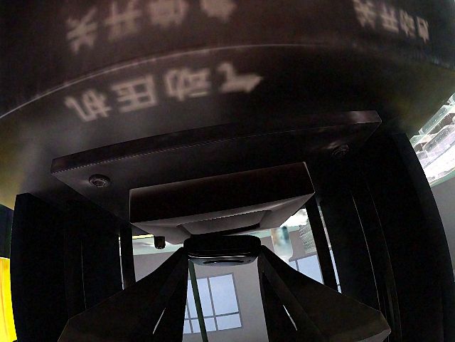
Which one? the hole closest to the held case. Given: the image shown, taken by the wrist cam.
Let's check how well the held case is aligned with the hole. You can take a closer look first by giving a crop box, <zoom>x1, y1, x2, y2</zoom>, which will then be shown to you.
<zoom>120, 140, 290, 310</zoom>
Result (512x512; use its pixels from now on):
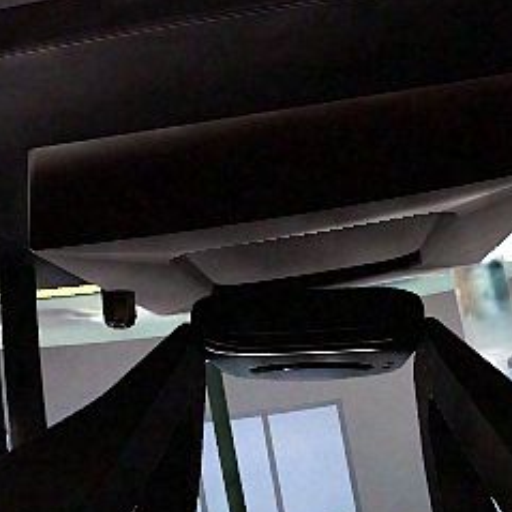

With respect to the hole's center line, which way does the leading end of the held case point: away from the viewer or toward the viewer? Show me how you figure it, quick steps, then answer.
If it were straight, the held case would be seen about 83° from end-on
It's seen about 78° from end-on
Its tail end leans 83 - 78 = 5° toward the viewer, so its leading end points away from the viewer
Answer: away

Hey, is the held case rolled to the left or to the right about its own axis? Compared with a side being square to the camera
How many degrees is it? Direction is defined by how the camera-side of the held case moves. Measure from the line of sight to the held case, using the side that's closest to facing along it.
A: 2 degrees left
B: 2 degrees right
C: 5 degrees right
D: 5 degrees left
A

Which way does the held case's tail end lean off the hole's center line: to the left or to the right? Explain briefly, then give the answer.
Leading end at (309, 315)
10 mm back along its center line: (311, 367)
If it were straight, that would be at (318, 367)
The difference has a component of 7.2 px to the left
At about 5.5 px/mm, that's 7.2 / 5.5 = 1.3 mm
Its tail end leans asin(1.3 / 10) = 7° that way, so its leading end points to the right
Answer: left

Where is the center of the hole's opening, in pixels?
(317, 265)

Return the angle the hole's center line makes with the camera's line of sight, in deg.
79 degrees

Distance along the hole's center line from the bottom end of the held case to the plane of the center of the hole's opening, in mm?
8.7 mm

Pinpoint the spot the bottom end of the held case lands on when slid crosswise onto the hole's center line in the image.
(325, 310)

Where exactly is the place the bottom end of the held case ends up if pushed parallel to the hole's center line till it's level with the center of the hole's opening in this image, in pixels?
(302, 270)
